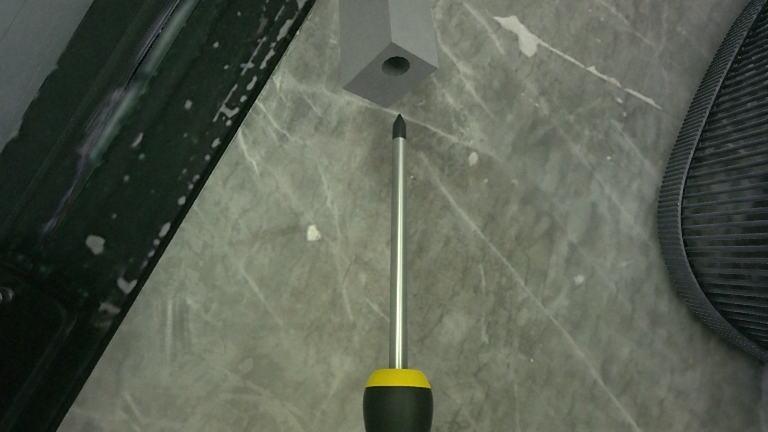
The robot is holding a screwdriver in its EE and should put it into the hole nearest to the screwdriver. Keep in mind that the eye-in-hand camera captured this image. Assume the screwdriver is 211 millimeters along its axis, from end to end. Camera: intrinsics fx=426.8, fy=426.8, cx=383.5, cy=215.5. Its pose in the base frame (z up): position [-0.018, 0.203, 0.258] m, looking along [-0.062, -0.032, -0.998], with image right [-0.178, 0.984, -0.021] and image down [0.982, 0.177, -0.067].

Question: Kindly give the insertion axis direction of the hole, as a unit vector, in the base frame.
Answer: [-0.92, -0.24, -0.31]
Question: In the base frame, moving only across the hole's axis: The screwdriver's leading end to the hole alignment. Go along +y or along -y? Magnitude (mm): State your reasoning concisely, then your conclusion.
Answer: Move right ≈ 0.2 mm, along [-0.26, 0.96, 0.04]
Move farther from the camera ≈ -6.7 mm, along [0.28, 0.12, -0.95]
y: 0.2 × 0.96 + -6.7 × 0.12 = -0.6 mm
So: 0.6 mm -y
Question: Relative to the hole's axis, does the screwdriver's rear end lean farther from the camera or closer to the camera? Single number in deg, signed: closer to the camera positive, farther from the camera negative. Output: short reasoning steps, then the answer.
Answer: Leading end at (399, 114)
50 mm back along its center line: (399, 222)
If it were straight, that would be at (409, 226)
The difference has a component of 4.1 px closer to the camera
At about 0.94 px/mm, that's 4.1 / 0.94 = 4.4 mm
Its rear end leans asin(4.4 / 50) = 5° that way, so its leading end points farther from the camera
So: 5
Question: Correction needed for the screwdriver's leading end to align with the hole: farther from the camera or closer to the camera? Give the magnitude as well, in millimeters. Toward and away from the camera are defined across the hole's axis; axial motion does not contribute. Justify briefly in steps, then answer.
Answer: Leading end at (399, 114), hole at (395, 66)
Gap along the axis ≈ 19.2 mm
Pushed straight in, it lands at (396, 77)
Its miss has a component of 10.7 px farther from the camera
Scale that way ≈ 1.59 px/mm
Offset = 10.7 / 1.59 = 6.7 mm
So: 6.7 mm closer
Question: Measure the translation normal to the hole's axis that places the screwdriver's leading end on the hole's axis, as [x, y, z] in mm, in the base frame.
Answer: [-2.0, -0.6, 6.4]
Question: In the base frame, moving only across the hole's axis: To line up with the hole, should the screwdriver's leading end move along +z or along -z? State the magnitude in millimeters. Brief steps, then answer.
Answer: Move right ≈ 0.2 mm, along [-0.26, 0.96, 0.04]
Move farther from the camera ≈ -6.7 mm, along [0.28, 0.12, -0.95]
z: 0.2 × 0.04 + -6.7 × -0.95 = 6.4 mm
So: 6.4 mm +z
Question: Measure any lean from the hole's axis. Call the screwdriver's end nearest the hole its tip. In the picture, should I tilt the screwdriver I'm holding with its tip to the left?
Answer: Yes
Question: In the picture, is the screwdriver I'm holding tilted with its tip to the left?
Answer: No
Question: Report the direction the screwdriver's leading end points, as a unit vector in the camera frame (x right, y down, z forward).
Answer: [0.02, -0.90, 0.44]
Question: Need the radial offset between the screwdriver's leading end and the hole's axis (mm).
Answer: 6.7
